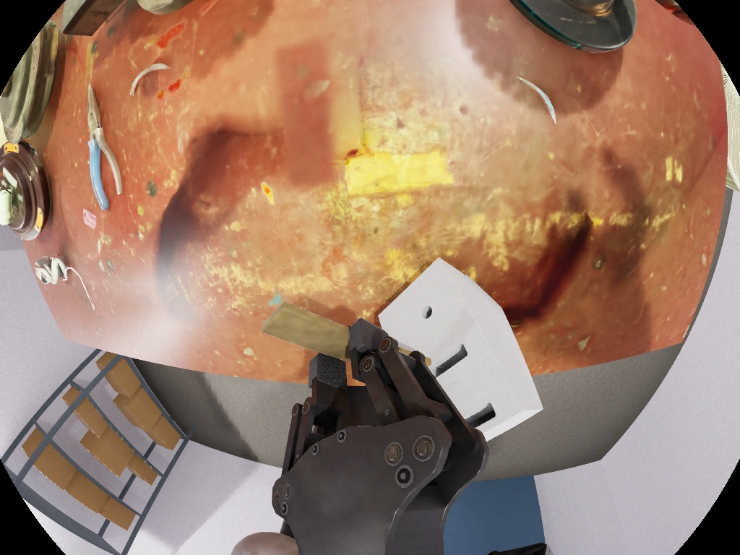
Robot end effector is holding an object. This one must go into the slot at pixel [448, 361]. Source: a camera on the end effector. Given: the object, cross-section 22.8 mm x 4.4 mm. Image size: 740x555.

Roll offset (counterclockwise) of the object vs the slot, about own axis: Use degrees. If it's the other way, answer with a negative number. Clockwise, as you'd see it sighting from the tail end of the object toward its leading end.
-9
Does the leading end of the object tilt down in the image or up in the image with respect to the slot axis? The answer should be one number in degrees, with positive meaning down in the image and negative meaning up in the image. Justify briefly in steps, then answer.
Leading end at (417, 368)
50 mm back along its center line: (354, 348)
If it were straight, that would be at (352, 353)
The difference has a component of 5.5 px up in the image
At about 1.98 px/mm, that's 5.5 / 1.98 = 2.8 mm
Its tail end leans asin(2.8 / 50) = 3° that way, so its leading end points down in the image
Answer: +3
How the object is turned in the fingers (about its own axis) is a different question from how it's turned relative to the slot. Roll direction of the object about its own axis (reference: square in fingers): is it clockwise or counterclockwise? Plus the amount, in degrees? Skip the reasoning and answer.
Clockwise, 10 deg
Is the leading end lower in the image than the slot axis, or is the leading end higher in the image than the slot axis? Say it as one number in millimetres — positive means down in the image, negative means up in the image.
+8.8
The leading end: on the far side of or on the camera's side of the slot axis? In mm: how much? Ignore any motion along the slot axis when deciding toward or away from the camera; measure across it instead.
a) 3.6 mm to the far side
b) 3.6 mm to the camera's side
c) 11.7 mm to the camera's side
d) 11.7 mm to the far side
d
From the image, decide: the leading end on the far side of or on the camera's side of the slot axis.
Far side
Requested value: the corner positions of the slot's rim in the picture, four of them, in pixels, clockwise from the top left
(430, 366), (462, 342), (468, 354), (434, 378)
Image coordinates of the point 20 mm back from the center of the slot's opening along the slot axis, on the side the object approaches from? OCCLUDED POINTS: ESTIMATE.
(428, 355)
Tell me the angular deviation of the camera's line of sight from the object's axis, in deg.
41 deg
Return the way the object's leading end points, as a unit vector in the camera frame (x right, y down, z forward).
[0.74, 0.41, 0.54]
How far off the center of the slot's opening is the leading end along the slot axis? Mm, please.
13.1 mm
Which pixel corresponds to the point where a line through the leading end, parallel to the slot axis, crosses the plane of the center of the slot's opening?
(431, 371)
